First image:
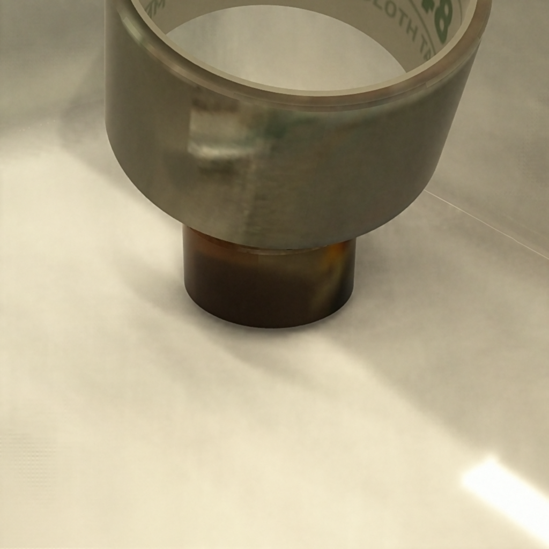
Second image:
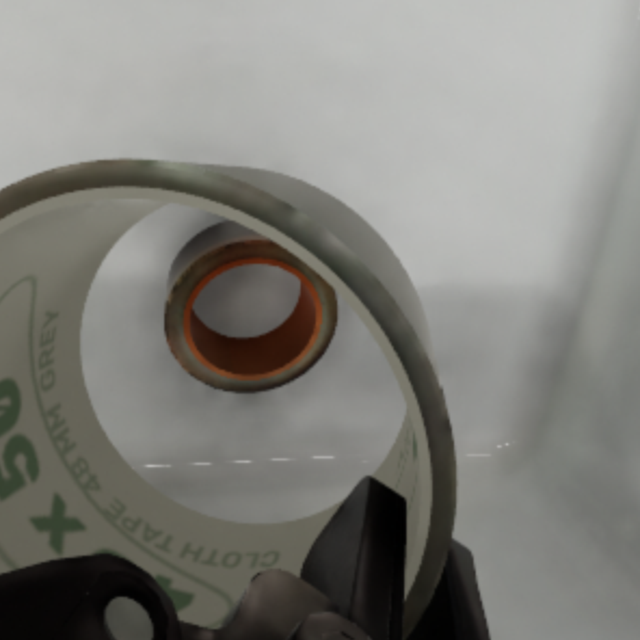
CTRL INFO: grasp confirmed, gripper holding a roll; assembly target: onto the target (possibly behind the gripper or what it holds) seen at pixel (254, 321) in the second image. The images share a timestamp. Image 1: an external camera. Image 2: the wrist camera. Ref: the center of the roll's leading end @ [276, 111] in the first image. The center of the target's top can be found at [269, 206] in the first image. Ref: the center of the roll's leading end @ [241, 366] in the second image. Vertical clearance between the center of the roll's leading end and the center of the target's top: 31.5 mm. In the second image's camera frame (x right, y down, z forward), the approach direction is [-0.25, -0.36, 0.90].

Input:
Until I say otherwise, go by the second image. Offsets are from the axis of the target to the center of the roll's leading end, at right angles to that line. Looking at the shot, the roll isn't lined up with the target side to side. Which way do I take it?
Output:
Right
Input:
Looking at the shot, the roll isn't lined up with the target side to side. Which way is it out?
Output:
Left
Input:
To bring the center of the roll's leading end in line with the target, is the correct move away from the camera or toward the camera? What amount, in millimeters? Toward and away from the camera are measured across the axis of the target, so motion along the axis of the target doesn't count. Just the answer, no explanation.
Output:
away, 5.0 mm
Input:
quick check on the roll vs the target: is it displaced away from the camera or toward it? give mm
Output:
toward the camera, 5.0 mm
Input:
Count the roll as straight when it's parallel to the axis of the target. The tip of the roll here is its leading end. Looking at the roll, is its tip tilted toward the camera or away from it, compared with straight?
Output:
away
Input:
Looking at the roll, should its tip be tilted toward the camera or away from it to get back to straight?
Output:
toward
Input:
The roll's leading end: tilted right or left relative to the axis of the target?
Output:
right
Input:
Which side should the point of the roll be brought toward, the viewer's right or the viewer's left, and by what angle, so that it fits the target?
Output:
The viewer's left, 18°
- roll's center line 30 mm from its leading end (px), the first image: [291, 22]
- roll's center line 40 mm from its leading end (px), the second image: [172, 450]
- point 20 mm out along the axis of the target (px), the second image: [263, 355]
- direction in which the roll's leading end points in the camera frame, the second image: [0.09, -0.18, 0.98]
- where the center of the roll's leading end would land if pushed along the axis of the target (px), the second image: [231, 309]
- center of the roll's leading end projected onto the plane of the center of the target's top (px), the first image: [274, 219]
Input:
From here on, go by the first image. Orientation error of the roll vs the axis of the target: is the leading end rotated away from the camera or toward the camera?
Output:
away
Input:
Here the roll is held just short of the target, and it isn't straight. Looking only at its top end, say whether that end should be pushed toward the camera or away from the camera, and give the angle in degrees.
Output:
Away from the camera, 22°
